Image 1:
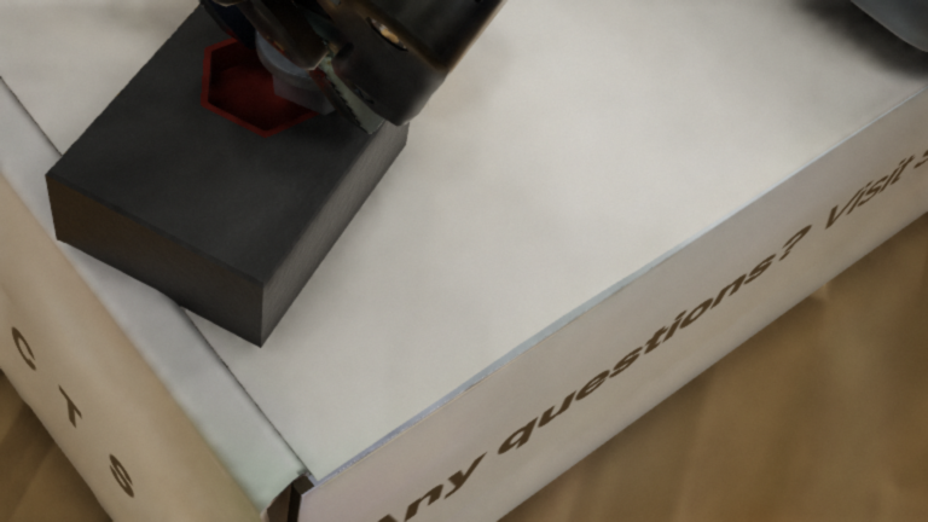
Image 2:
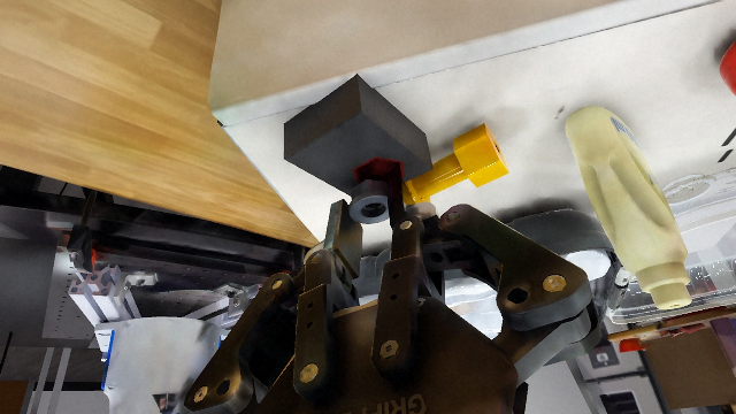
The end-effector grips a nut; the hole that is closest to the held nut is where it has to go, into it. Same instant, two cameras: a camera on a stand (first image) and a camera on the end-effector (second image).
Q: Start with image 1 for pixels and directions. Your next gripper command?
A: Tilt the nut's rear end 7° to the right, pivoting on its leading end. Shift the nut 10.6 mm to the left. Then guide it straight in.
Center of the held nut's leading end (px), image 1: (324, 72)
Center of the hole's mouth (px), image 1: (267, 79)
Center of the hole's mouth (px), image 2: (379, 173)
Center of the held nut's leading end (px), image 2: (369, 191)
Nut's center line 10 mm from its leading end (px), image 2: (372, 207)
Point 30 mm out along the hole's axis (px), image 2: (386, 228)
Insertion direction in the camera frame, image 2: [-0.10, -0.86, 0.49]
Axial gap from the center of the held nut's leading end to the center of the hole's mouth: 4.0 mm
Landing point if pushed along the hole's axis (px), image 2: (368, 185)
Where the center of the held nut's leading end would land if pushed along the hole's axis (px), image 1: (323, 86)
